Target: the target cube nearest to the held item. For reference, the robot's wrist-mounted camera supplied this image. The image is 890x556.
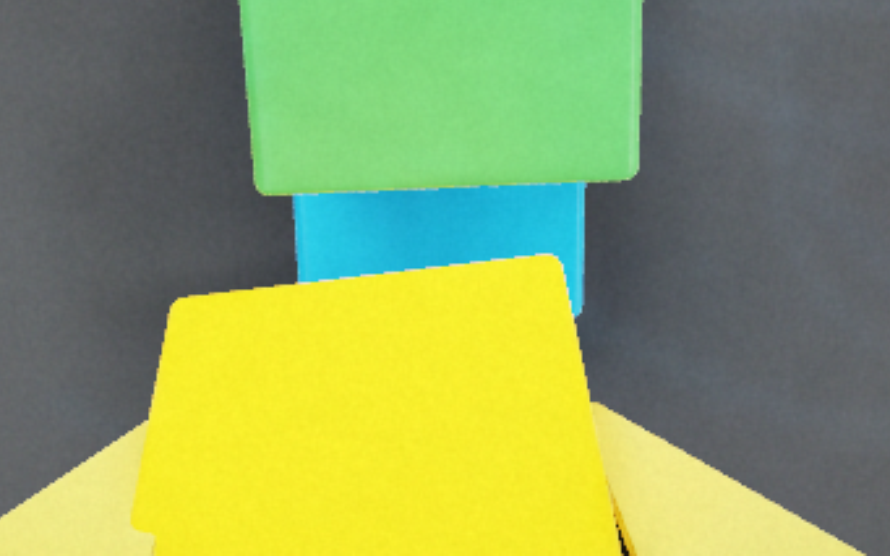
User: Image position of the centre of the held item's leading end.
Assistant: (390, 421)
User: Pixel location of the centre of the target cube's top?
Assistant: (439, 202)
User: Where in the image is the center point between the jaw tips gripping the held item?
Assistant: (396, 530)
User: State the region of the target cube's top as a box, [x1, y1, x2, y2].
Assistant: [283, 64, 591, 331]
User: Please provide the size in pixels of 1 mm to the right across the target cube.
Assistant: 9.8
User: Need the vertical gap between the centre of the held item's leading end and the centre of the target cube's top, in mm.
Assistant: 33.6 mm
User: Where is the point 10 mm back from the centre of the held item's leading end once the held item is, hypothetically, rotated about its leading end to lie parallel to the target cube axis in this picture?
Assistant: (395, 513)
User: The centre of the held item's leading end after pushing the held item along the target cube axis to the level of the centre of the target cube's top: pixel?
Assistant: (379, 200)
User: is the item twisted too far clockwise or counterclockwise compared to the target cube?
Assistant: counterclockwise
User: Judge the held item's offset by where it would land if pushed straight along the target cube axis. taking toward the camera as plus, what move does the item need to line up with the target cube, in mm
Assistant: -0.9 mm
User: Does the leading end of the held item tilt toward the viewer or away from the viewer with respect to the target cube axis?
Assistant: Toward
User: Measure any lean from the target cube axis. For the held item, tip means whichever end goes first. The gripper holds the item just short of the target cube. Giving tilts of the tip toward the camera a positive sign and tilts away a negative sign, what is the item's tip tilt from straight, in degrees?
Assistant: +3°
